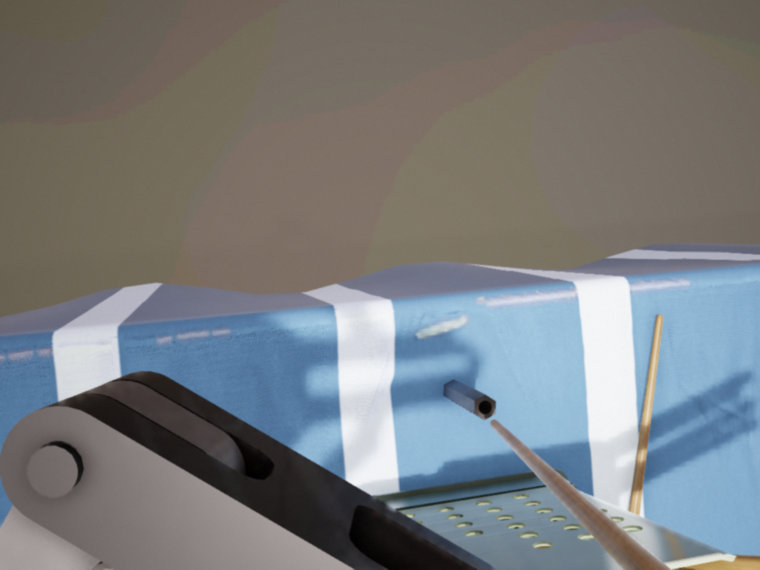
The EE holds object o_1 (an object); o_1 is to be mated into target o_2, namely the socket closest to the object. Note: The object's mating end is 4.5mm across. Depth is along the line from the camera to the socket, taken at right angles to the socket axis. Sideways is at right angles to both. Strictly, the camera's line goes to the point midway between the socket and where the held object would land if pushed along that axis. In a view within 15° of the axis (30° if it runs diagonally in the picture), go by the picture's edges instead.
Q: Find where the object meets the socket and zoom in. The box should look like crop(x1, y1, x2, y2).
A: crop(450, 370, 550, 470)
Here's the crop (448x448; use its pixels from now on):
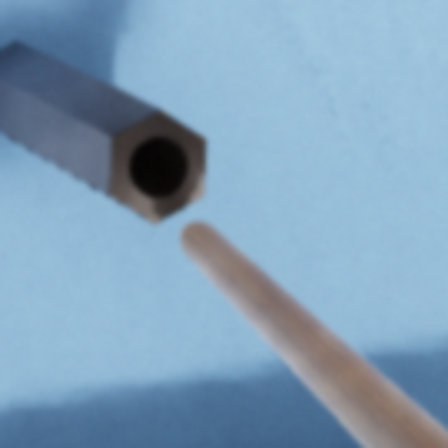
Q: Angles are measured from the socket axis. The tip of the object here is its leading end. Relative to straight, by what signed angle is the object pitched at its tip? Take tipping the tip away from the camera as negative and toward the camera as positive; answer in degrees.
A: -5°
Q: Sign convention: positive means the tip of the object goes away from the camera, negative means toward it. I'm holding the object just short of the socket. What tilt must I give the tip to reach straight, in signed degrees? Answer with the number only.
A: -5
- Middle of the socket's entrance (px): [158, 167]
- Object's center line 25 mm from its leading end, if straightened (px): [283, 287]
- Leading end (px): [193, 235]
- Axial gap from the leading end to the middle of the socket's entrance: 13.1 mm
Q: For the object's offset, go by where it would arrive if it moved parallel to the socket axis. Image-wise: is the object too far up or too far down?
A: Too far down
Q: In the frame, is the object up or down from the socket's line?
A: It's down from the line in the frame.
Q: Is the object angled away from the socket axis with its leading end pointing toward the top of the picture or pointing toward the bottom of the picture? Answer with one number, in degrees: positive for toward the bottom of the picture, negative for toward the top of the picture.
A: -4
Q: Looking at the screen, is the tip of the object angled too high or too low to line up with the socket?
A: Too high
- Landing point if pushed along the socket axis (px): [152, 211]
